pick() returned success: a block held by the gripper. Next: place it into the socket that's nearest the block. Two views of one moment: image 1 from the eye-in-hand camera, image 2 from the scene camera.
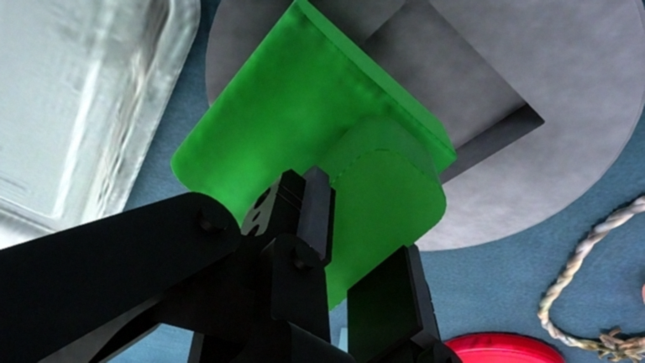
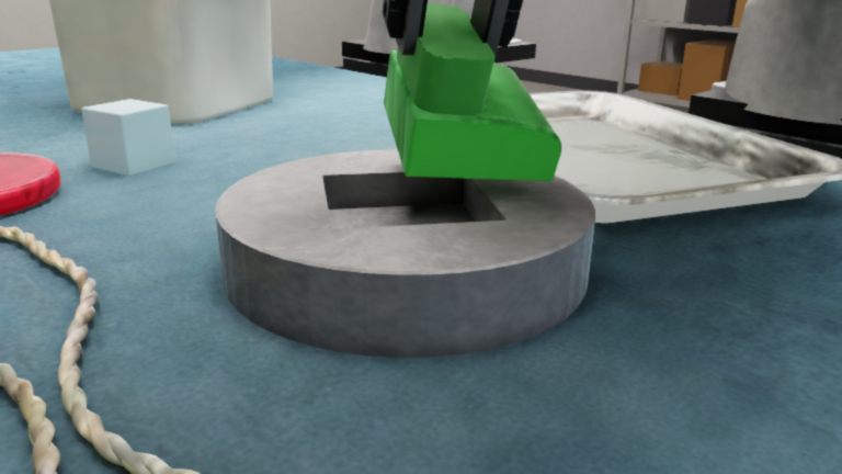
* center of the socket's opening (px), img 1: [408, 120]
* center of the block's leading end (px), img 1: [310, 132]
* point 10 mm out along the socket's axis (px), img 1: [407, 136]
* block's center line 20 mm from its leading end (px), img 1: [306, 158]
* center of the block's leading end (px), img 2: [463, 140]
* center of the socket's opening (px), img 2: [406, 195]
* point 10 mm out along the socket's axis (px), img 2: [406, 172]
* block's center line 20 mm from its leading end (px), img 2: [471, 99]
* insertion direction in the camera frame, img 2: [-0.02, 0.93, 0.37]
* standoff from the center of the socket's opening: 18 mm
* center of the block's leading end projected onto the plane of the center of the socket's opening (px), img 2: [461, 180]
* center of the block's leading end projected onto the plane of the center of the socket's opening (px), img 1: [319, 103]
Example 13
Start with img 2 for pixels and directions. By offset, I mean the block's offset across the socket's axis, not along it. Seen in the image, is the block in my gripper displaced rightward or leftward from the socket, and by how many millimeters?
Rightward, 24 mm
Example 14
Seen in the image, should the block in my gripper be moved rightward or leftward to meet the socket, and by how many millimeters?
Leftward, 24 mm
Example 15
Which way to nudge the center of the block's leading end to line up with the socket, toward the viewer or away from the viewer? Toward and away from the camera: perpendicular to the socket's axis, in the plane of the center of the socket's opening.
toward
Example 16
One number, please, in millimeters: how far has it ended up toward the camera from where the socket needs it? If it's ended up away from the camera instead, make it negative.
-24 mm
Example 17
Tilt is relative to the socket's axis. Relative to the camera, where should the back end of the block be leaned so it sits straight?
Away from the camera
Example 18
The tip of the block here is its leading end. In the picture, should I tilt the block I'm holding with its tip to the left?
No
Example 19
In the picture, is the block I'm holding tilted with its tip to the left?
Yes
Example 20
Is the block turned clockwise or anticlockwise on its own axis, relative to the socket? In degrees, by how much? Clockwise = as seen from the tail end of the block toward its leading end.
anticlockwise, 1.2 degrees
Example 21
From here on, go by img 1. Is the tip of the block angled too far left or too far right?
Too far left
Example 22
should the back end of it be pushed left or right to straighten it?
left
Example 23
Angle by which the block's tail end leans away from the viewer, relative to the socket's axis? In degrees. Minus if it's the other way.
-15.3
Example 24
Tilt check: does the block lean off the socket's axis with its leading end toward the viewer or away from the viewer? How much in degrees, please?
away, 15.3 degrees
